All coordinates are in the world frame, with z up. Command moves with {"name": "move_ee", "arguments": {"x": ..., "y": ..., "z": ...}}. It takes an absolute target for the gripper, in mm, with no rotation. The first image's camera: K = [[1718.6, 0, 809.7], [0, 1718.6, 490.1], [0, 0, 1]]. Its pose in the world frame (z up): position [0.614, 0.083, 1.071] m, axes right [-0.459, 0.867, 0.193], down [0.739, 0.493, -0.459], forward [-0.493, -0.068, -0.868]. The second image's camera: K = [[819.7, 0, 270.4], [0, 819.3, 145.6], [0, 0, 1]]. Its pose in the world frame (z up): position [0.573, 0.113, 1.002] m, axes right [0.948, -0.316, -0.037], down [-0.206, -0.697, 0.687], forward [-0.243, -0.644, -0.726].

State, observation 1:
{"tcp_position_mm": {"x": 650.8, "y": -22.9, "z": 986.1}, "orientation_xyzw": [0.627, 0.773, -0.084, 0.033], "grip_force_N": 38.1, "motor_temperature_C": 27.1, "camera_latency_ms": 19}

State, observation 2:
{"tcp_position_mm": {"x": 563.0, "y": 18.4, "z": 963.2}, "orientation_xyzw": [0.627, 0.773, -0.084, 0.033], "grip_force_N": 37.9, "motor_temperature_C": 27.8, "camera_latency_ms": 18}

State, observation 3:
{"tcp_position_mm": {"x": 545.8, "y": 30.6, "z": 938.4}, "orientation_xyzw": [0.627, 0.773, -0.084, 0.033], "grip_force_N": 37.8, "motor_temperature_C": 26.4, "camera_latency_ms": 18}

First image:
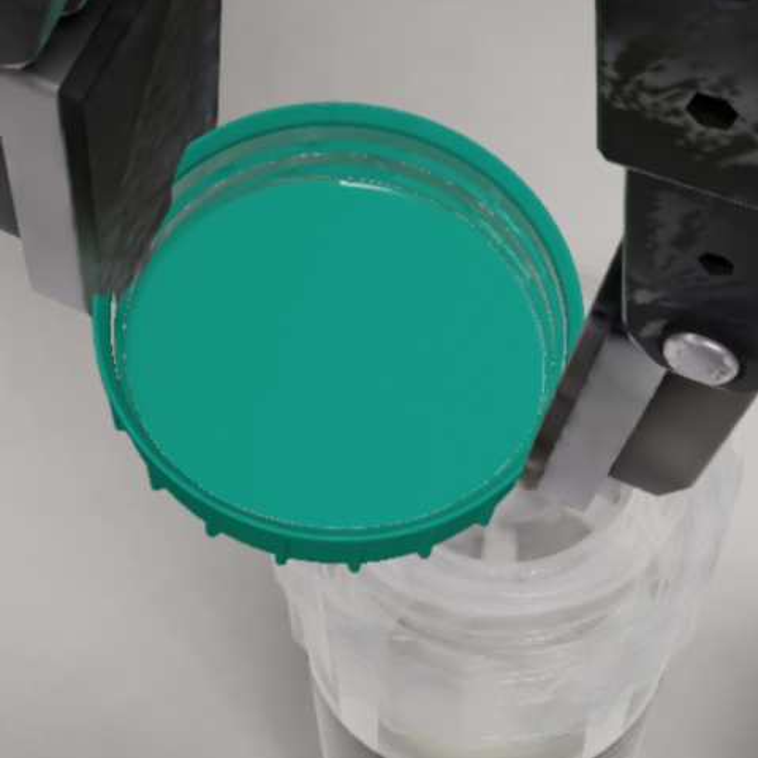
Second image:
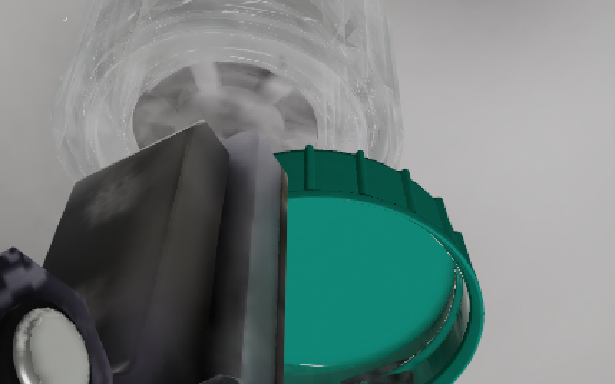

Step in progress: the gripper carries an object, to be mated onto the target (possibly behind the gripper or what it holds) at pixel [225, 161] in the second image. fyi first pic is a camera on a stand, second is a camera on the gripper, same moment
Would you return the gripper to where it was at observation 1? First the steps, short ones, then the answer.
Now at {"x": 545.8, "y": 30.6, "z": 938.4}
Move by {"x": 105.0, "y": -53.5, "z": 47.7}
x: 545.8 + 105.0 = 650.8
y: 30.6 - 53.5 = -22.9
z: 938.4 + 47.7 = 986.1
Final answer: {"name": "move_ee", "arguments": {"x": 650.8, "y": -22.9, "z": 986.1}}
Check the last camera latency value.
18 ms
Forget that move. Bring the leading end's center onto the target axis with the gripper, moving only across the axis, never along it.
{"name": "move_ee", "arguments": {"x": 538.0, "y": 43.6, "z": 938.4}}
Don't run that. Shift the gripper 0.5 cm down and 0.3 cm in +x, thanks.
{"name": "move_ee", "arguments": {"x": 548.8, "y": 30.6, "z": 933.4}}
